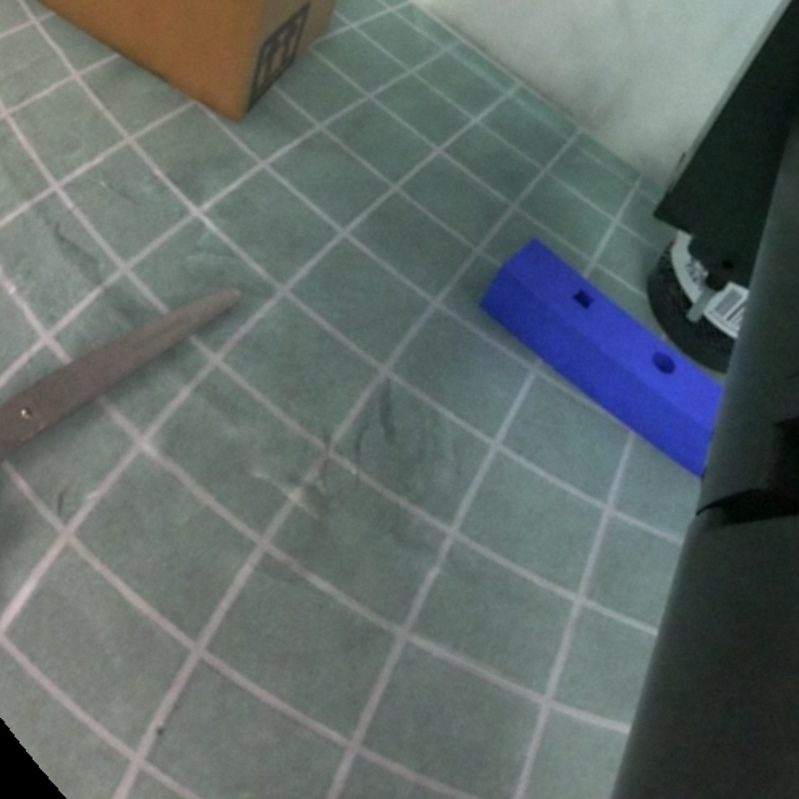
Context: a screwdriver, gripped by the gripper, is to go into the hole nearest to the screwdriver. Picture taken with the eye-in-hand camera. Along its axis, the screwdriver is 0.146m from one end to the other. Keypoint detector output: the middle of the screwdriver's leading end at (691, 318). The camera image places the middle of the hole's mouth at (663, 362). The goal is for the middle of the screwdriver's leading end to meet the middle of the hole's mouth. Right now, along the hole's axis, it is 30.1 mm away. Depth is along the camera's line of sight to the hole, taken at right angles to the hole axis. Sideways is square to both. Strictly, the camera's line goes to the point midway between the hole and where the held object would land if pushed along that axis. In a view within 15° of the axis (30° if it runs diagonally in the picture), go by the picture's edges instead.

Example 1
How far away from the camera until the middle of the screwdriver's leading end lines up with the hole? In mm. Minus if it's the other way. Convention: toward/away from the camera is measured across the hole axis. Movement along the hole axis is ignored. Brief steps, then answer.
Leading end at (691, 318), hole at (663, 362)
Gap along the axis ≈ 30.1 mm
Pushed straight in, it lands at (649, 362)
Its miss has a component of 9.7 px toward the camera
Scale that way ≈ 1.71 px/mm
Offset = 9.7 / 1.71 = 5.7 mm
Final answer: 5.7
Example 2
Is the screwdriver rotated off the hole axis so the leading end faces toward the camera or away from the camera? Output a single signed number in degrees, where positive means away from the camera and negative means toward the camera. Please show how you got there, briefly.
If it were straight, the screwdriver would be seen about 53° from end-on
It's seen about 58° from end-on
Its tail end leans 58 - 53 = 5° away from the camera, so its leading end points toward the camera
Final answer: -5
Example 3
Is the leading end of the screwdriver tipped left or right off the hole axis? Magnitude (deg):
Right, 9 degrees
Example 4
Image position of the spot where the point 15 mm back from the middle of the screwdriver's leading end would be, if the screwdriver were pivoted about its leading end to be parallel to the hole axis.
(715, 293)
